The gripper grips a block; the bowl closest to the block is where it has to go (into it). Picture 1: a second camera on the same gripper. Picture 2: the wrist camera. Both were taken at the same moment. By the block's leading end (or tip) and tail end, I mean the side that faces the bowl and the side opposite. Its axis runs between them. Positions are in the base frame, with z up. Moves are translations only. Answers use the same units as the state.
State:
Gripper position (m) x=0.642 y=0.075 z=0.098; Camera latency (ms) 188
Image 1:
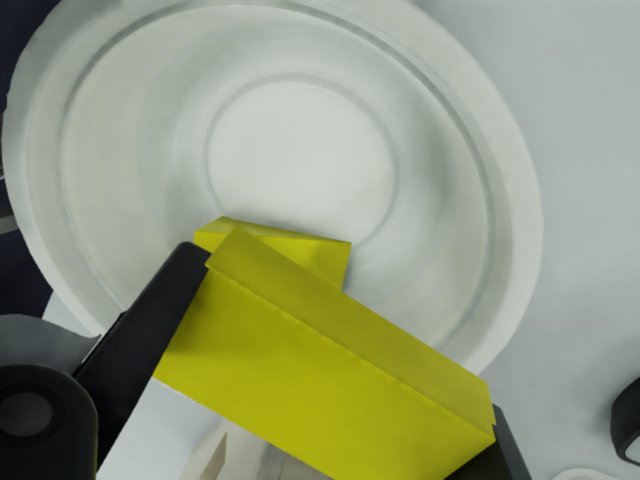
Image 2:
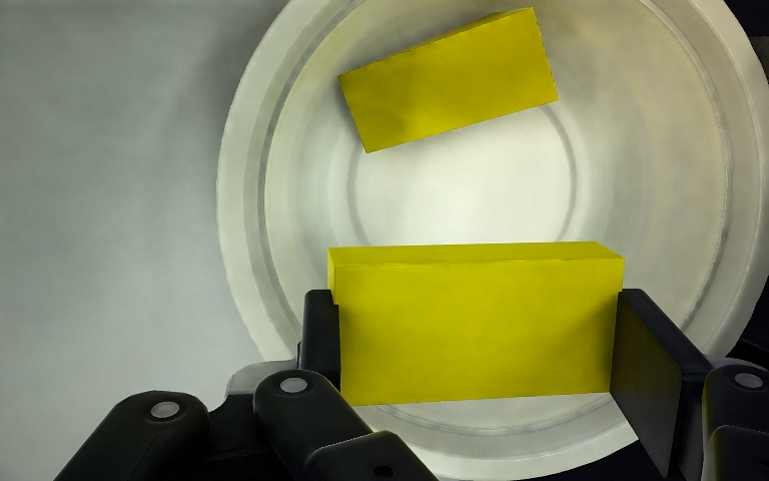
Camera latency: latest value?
188 ms
